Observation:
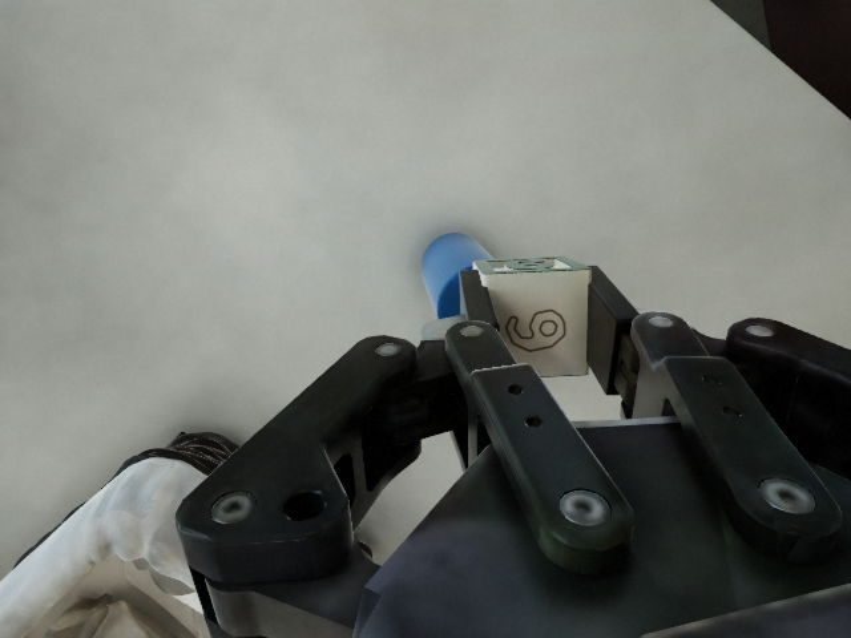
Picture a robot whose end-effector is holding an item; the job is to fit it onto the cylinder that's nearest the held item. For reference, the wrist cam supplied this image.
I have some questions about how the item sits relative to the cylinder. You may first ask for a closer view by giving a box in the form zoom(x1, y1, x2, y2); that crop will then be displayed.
zoom(390, 160, 630, 400)
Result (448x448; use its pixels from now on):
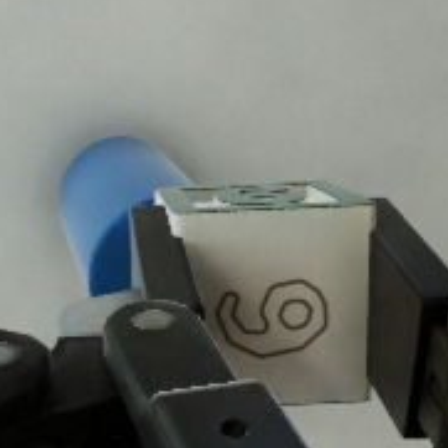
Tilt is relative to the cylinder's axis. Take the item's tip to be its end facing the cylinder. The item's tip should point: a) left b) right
a
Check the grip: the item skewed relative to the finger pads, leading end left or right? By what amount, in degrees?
0°
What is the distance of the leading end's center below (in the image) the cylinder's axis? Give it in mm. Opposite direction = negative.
-2.9
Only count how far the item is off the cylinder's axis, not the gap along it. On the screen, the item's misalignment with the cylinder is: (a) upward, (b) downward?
(a) upward
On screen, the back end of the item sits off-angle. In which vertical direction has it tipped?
Up
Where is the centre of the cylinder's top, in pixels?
(167, 275)
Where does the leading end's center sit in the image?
(239, 268)
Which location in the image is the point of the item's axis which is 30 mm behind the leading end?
(275, 310)
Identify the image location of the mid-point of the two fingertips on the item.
(252, 261)
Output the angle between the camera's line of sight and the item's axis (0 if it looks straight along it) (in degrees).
15°
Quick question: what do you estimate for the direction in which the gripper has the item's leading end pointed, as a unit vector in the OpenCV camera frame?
[-0.01, -0.23, 0.97]
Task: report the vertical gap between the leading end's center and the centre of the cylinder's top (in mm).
6.1 mm
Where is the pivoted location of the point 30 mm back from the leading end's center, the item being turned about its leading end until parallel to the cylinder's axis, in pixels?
(292, 331)
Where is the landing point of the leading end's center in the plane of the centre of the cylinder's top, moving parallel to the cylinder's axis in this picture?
(231, 258)
